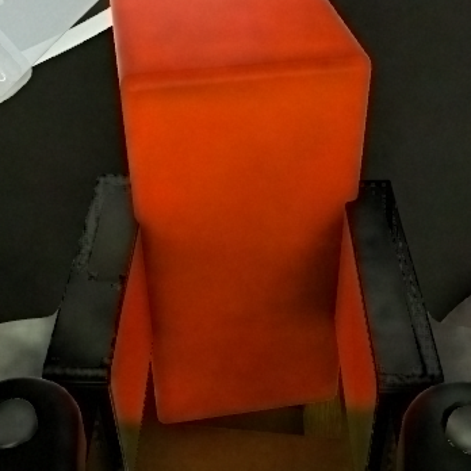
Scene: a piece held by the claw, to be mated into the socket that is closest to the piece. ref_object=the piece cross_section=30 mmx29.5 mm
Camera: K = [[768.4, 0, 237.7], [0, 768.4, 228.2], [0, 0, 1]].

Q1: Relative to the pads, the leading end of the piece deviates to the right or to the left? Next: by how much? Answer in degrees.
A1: 0°
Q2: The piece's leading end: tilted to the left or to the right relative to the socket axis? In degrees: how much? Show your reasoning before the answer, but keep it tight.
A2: Leading end at (234, 348)
50 mm back along its center line: (230, 95)
If it were straight, that would be at (277, 100)
The difference has a component of 47.6 px to the left
At about 7.29 px/mm, that's 47.6 / 7.29 = 6.5 mm
Its back end leans asin(6.5 / 50) = 7° that way, so its leading end points to the right
Answer: 7° right
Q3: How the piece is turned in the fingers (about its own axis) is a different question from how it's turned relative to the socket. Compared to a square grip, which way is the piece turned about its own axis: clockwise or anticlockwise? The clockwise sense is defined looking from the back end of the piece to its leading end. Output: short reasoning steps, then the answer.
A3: Across its leading end, its midline runs from (150, 360) to (315, 337)
Square in the fingers, that would run from (151, 348) to (317, 349)
So it's rolled about 11° anticlockwise
Answer: Anticlockwise
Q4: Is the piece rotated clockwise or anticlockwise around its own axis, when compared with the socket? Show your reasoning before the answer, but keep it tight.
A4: Across its leading end, its midline runs from (150, 360) to (315, 337)
Matched to the socket, that would run from (151, 347) to (317, 349)
So it's rolled about 11° anticlockwise
Answer: Anticlockwise
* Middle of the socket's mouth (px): (253, 359)
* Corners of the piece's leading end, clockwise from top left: (144, 301), (296, 282), (338, 402), (158, 429)
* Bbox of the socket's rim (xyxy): [160, 291, 344, 439]
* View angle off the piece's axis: 43°
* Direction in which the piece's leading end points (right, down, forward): [0.01, 0.79, 0.61]
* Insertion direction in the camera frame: [-0.12, 0.78, 0.62]
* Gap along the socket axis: 2.5 mm
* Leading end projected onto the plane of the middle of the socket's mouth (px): (232, 358)
